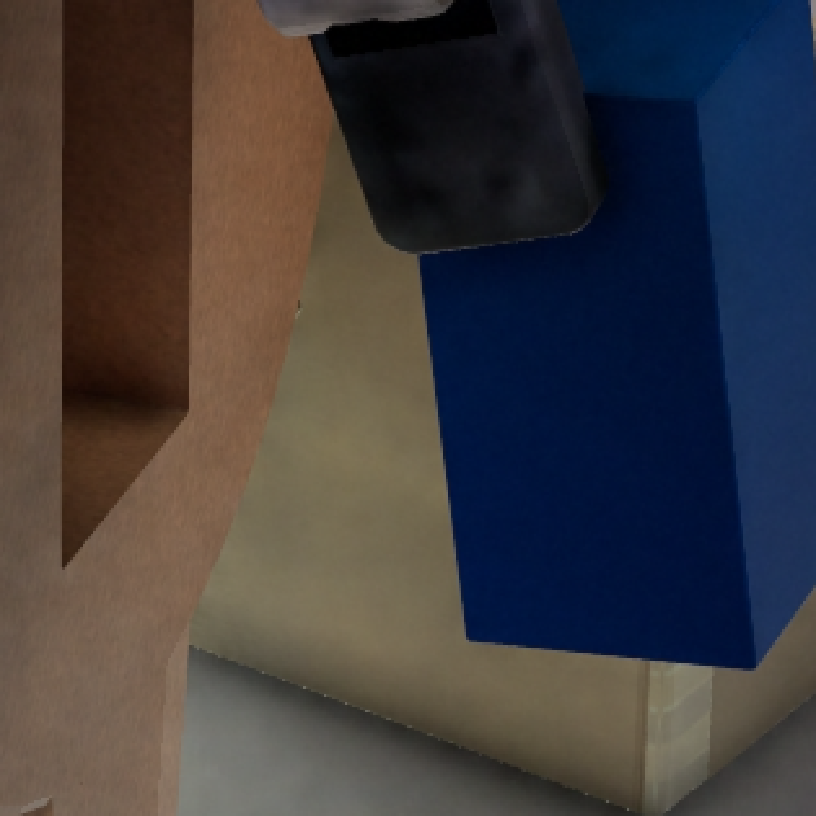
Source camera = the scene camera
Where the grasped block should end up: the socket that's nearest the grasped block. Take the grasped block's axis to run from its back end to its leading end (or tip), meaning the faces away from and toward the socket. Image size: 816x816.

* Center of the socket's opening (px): (128, 207)
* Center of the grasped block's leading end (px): (489, 295)
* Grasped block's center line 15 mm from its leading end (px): (638, 307)
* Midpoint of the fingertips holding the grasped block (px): (565, 143)
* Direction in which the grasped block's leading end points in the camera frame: [-0.89, -0.09, 0.45]
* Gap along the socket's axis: 37.1 mm
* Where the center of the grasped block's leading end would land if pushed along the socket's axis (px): (121, 223)
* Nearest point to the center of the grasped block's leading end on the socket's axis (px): (495, 279)
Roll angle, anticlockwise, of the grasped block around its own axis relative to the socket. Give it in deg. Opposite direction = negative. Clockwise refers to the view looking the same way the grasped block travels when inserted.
+1
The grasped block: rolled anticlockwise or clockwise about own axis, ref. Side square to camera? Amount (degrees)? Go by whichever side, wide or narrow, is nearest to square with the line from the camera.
29° anticlockwise
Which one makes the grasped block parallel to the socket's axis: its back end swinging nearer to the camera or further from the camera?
Further
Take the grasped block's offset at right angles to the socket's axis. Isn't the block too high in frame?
No
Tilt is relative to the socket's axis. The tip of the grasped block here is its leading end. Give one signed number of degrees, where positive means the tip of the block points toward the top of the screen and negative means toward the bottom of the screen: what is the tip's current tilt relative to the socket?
-6
